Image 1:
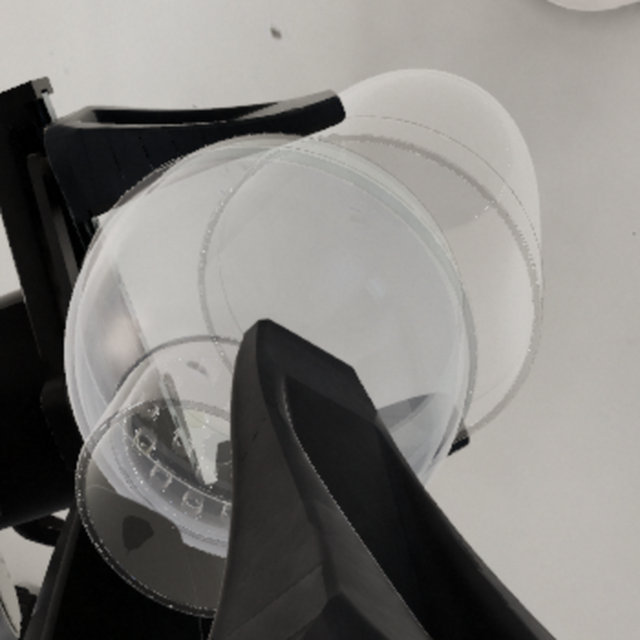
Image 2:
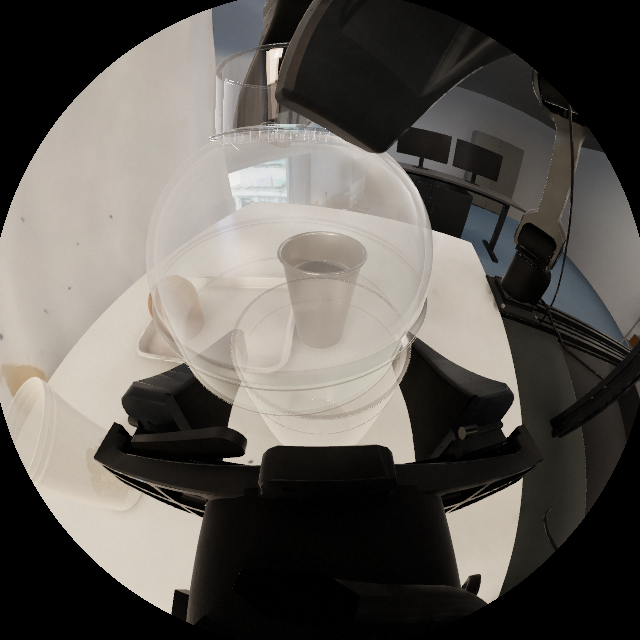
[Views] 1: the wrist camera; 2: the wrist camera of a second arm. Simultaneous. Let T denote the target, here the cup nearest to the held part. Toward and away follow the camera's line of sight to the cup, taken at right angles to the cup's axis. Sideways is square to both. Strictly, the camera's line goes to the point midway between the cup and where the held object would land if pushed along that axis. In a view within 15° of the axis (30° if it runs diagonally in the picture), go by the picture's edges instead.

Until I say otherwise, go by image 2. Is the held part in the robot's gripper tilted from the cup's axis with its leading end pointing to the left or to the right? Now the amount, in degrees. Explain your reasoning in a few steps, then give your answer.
Leading end at (289, 309)
50 mm back along its center line: (292, 162)
If it were straight, that would be at (278, 164)
The difference has a component of 12.9 px to the right
At about 3.96 px/mm, that's 12.9 / 3.96 = 3.3 mm
Its rear end leans asin(3.3 / 50) = 4° that way, so its leading end points to the left
So: 4° left

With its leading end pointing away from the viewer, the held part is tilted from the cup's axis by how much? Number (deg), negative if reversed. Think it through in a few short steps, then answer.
If it were straight, the held part would be seen about 47° from end-on
It's seen about 49° from end-on
Its rear end leans 49 - 47 = 2° away from the viewer, so its leading end points toward the viewer
So: -2

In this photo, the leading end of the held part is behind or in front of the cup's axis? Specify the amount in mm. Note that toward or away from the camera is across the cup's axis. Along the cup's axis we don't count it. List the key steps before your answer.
Image 2: leading end at (289, 309), cup at (321, 330)
Image 1: leading end at (281, 300), cup at (358, 299)
Let g be the gap along the axis, d the offset away from image 2's camera, and s the offset to the right in image 2
s ≈ -12.7 mm
In image 2 it looks 7.2 mm out along the axis: 0.66 g + 0.75 d + 0.07 s = 7.2
In image 1 it looks 8.0 mm out along the axis: 0.43 g - 0.65 d + 0.63 s = 8.0
Solving: g = 23.0 mm, d = -9.4 mm
So: 9.4 mm in front

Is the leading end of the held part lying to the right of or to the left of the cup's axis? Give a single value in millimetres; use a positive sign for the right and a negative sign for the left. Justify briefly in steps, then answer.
Leading end at (289, 309), cup at (321, 330)
Gap along the axis ≈ 23.1 mm
Pushed straight in, it lands at (294, 347)
Its miss has a component of 27.9 px to the left
Scale that way ≈ 2.21 px/mm
Offset = 27.9 / 2.21 = 12.6 mm
So: -12.6
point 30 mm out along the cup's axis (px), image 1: (334, 352)
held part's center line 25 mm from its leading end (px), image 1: (259, 353)
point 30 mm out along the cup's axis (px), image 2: (322, 277)
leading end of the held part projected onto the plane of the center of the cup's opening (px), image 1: (304, 265)
